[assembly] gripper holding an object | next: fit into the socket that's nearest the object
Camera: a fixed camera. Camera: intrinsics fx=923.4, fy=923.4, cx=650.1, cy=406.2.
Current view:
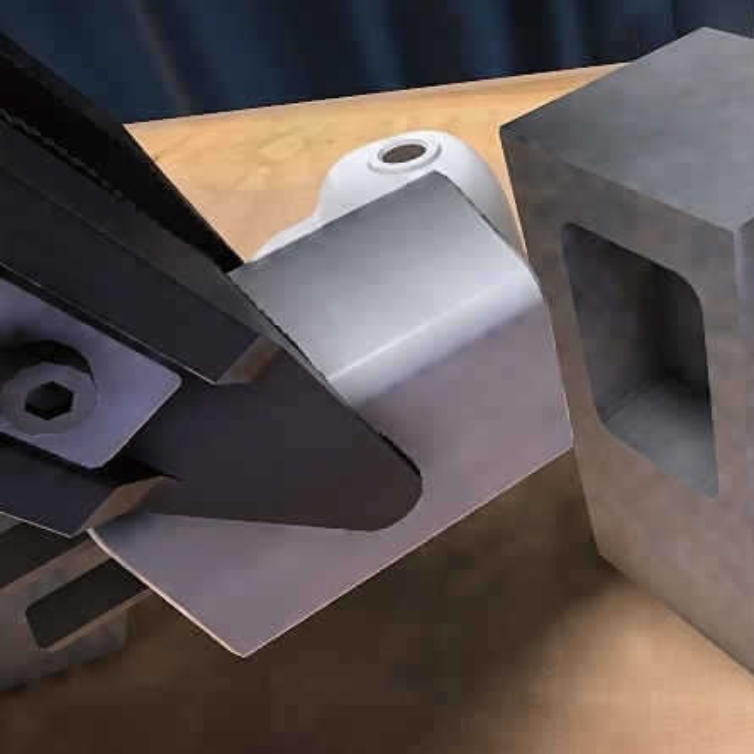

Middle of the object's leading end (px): [514, 315]
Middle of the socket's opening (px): [641, 366]
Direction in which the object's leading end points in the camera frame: [0.80, -0.52, 0.31]
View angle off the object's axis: 76°
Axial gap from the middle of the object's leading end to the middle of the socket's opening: 12.4 mm
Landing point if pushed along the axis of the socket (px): [589, 269]
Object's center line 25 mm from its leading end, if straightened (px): [335, 424]
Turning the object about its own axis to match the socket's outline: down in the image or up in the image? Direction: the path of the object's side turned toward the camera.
Up
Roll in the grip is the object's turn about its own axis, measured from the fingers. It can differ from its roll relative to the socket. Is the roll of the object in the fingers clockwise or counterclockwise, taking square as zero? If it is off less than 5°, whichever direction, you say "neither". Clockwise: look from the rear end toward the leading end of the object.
Clockwise
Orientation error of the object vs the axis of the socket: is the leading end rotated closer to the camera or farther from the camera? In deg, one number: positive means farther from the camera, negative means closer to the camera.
-10
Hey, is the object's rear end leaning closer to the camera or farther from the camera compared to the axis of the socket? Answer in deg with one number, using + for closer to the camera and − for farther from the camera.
-10
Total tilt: 10°
